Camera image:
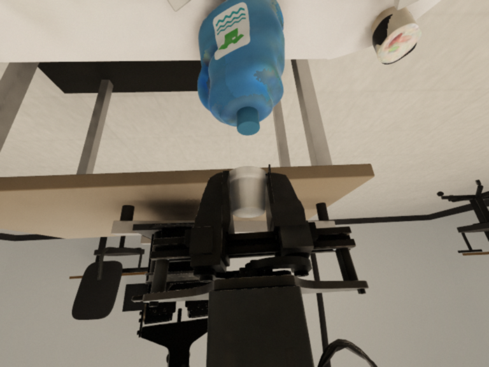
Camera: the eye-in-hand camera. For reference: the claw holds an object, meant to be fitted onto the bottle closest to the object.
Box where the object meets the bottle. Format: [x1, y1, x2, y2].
[190, 70, 340, 220]
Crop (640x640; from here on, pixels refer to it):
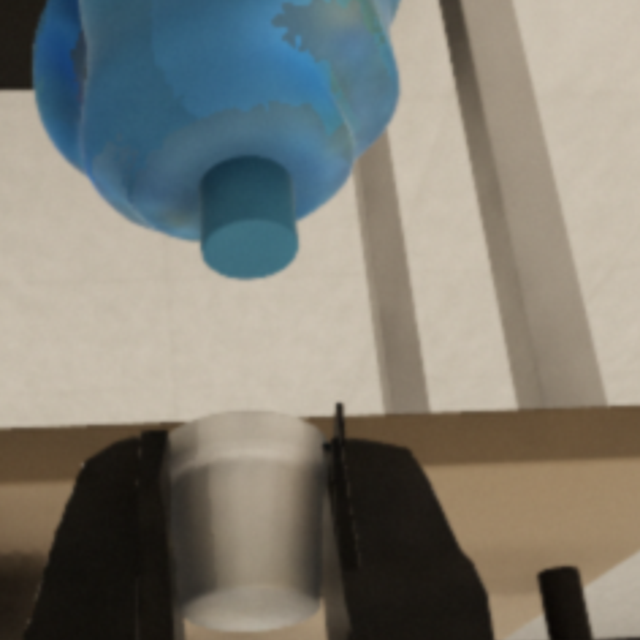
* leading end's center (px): [243, 452]
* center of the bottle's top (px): [250, 252]
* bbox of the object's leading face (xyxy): [157, 408, 329, 489]
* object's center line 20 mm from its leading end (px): [249, 583]
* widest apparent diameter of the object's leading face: 172 px
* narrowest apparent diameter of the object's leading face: 82 px
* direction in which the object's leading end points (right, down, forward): [-0.04, -0.90, 0.44]
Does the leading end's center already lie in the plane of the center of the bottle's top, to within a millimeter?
no
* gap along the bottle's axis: 33.3 mm
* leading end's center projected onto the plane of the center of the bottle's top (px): [230, 260]
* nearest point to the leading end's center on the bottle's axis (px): [264, 446]
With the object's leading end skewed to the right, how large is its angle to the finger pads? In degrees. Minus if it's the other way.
1
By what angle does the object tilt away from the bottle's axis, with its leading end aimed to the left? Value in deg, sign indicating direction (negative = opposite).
-1
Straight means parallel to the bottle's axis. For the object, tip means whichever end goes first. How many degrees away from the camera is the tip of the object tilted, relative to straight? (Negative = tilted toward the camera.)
5°
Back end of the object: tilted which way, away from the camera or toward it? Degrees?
Toward the camera, 5°
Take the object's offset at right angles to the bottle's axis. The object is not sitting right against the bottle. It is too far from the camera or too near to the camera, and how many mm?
Too far from the camera, by 1.5 mm.
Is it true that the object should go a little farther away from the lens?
No
